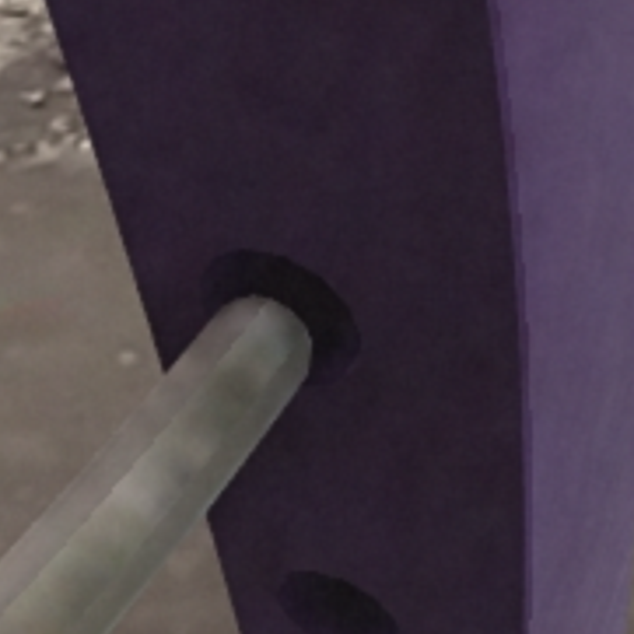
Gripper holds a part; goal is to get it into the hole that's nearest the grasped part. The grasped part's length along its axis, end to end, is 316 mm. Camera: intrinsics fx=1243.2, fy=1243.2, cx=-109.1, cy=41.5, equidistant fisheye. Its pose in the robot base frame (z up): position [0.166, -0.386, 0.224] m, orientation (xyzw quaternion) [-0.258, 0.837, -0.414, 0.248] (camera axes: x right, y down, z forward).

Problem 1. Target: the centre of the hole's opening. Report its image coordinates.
(278, 320)
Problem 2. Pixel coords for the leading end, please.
(275, 325)
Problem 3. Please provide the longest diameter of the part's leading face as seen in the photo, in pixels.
99
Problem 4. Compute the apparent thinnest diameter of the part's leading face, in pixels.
64
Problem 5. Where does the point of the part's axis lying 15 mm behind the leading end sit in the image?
(159, 477)
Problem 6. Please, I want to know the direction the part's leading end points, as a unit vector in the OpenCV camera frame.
[0.65, -0.48, 0.59]
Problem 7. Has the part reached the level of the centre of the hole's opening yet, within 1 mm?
yes
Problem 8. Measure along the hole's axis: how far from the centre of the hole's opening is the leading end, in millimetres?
1 mm
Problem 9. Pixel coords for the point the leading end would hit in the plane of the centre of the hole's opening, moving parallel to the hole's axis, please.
(279, 318)
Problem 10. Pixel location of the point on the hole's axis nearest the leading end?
(274, 326)
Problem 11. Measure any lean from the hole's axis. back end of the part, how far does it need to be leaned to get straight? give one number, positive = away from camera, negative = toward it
+3°
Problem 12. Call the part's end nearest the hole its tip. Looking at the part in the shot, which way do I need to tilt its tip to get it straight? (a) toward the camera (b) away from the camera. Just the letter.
a
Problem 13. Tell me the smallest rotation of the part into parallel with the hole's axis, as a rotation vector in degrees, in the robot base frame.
[-3, 0, 0]
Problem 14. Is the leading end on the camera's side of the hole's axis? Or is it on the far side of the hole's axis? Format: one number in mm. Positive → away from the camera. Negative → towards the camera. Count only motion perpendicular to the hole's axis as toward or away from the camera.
0
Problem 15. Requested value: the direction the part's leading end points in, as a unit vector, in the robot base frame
[0.00, -1.00, -0.06]
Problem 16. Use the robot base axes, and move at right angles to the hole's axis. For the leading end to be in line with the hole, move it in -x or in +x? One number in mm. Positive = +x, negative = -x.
0
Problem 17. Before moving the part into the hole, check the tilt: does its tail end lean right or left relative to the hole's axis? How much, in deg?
1° left
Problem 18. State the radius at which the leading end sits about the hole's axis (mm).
0
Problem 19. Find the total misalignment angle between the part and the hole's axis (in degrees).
3
